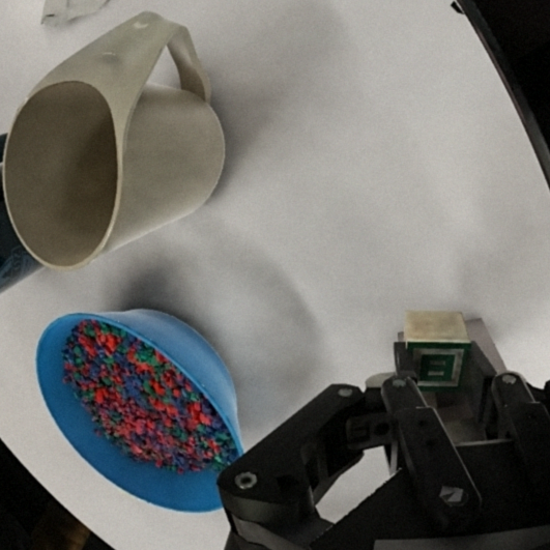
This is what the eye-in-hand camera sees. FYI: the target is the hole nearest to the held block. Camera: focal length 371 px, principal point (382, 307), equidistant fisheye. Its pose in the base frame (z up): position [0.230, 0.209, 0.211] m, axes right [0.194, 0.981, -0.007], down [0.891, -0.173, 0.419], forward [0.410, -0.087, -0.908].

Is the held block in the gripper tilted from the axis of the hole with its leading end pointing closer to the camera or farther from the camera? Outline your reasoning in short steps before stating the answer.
Leading end at (431, 372)
20 mm back along its center line: (435, 340)
If it were straight, that would be at (425, 338)
The difference has a component of 1.6 px closer to the camera
At about 1.08 px/mm, that's 1.6 / 1.08 = 1.5 mm
Its rear end leans asin(1.5 / 20) = 4° that way, so its leading end points farther from the camera
Answer: farther

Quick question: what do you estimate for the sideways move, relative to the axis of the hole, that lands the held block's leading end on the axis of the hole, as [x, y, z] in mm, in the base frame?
[0.0, 14.8, 15.9]

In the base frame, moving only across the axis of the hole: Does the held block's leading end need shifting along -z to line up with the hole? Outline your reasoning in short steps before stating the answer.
Move right ≈ 15.9 mm, along [0.00, 1.00, 0.07]
Move farther from the camera ≈ -14.8 mm, along [0.00, 0.07, -1.00]
z: 15.9 × 0.07 + -14.8 × -1.0 = 15.9 mm
Answer: no

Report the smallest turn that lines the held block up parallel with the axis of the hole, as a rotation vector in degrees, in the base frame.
[0, -5, 12]

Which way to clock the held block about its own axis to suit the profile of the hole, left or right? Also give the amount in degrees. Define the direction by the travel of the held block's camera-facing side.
1° right

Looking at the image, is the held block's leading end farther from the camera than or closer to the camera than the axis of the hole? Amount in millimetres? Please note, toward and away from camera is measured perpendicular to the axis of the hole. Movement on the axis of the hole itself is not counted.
14.8 mm farther

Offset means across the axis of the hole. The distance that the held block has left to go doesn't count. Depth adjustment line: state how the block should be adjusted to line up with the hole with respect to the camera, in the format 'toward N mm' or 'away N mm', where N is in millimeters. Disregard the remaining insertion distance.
toward 14.8 mm

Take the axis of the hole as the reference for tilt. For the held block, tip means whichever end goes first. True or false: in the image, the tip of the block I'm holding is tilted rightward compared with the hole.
False

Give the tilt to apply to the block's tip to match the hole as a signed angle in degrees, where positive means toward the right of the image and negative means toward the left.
+13°

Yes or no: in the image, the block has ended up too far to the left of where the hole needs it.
Yes

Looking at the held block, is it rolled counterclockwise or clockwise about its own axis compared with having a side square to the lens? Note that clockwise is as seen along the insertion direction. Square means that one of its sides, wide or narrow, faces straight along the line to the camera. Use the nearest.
counterclockwise

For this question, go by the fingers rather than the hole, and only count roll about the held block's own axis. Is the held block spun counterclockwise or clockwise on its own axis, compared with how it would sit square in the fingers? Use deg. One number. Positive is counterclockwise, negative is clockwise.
-3
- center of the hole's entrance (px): (467, 397)
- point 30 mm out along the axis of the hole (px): (462, 343)
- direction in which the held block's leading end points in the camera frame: [-0.02, 0.87, 0.50]
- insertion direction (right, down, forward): [0.19, 0.89, 0.41]
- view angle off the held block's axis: 51°
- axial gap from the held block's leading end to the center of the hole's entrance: 6.2 mm
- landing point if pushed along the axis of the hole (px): (432, 382)
